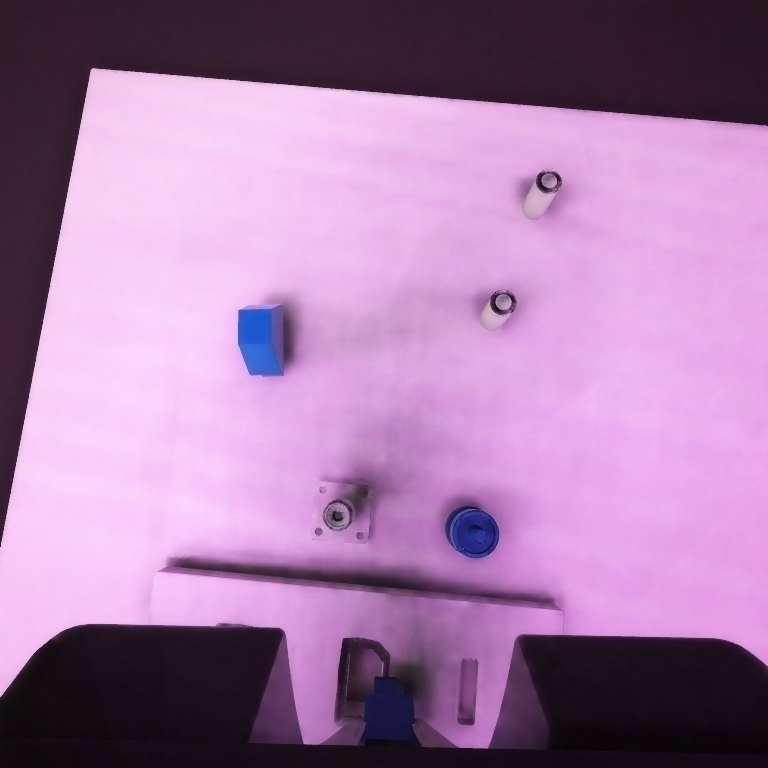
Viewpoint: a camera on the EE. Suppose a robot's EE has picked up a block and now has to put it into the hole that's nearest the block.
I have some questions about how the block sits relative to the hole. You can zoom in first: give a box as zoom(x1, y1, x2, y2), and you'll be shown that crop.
zoom(300, 588, 480, 768)
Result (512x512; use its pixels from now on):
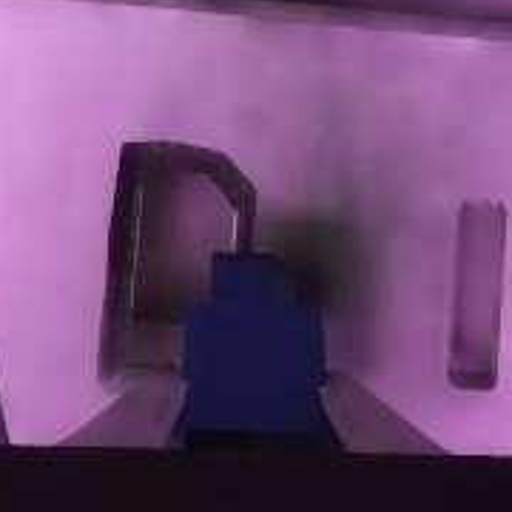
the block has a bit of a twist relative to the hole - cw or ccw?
ccw
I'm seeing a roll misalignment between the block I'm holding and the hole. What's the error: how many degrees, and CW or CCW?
3.8° CCW
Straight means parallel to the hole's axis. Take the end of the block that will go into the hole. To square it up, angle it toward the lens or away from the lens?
Away from the lens
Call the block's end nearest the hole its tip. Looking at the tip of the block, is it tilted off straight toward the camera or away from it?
Toward
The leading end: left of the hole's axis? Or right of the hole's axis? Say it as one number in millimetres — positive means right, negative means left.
+7
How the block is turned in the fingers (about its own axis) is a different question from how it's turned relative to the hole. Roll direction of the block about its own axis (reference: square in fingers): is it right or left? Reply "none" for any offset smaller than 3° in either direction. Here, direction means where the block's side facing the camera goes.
none
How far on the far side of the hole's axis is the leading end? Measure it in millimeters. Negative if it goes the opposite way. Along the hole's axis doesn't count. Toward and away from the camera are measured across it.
+4
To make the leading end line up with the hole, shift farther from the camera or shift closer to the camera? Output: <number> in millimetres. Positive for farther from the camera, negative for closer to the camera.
-4
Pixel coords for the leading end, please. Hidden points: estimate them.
[251, 335]
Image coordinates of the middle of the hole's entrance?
[182, 270]
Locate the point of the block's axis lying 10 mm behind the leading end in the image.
[251, 409]
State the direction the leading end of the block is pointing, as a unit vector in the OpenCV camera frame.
[0.01, -0.10, 0.99]
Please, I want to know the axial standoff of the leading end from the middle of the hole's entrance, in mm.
4
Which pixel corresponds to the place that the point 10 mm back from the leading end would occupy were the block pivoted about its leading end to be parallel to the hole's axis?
[252, 379]
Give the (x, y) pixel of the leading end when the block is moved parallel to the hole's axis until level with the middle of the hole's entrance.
[251, 319]
